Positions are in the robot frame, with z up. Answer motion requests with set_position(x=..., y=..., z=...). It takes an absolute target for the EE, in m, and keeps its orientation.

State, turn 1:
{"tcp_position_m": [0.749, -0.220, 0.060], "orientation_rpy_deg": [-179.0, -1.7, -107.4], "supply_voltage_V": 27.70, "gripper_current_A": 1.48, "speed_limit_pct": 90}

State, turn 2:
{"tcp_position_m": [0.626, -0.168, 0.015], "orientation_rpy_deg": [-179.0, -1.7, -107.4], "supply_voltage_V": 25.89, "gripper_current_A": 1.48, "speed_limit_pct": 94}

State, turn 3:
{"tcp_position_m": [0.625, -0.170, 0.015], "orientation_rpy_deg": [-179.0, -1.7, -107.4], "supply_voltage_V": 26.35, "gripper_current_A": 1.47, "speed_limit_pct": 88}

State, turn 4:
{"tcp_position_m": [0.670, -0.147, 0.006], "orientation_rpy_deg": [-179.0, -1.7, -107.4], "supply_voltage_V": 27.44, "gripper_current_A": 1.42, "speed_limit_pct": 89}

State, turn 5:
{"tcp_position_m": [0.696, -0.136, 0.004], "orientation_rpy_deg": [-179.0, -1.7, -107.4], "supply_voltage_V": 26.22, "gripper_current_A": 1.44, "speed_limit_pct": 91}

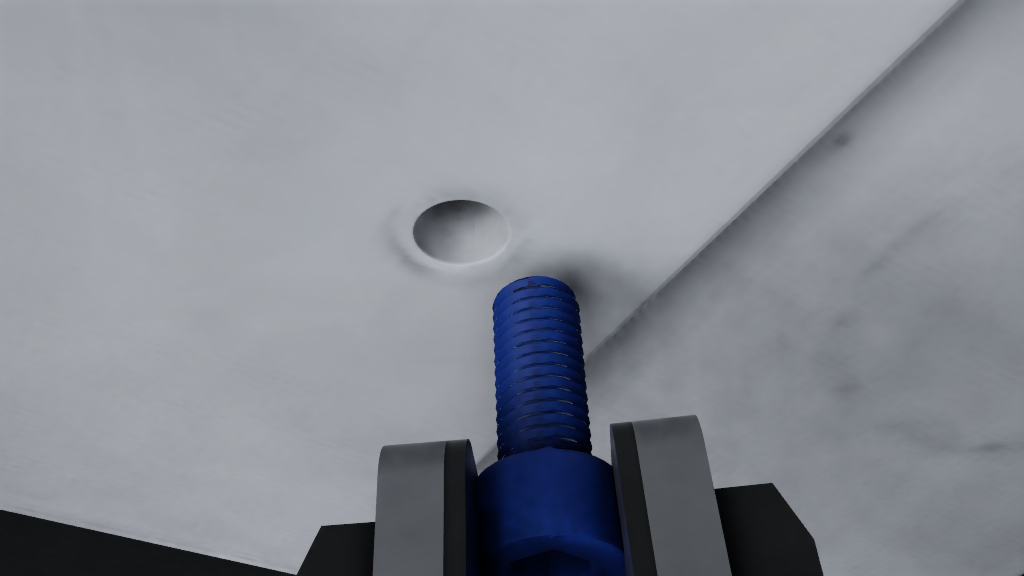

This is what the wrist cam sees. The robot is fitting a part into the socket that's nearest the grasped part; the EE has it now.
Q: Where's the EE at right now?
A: [0.696, -0.136, 0.004]
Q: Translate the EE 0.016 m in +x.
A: set_position(x=0.712, y=-0.136, z=0.004)
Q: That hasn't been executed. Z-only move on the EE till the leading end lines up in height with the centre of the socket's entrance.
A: set_position(x=0.696, y=-0.136, z=-0.001)
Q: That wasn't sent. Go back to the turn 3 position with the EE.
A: set_position(x=0.625, y=-0.170, z=0.015)
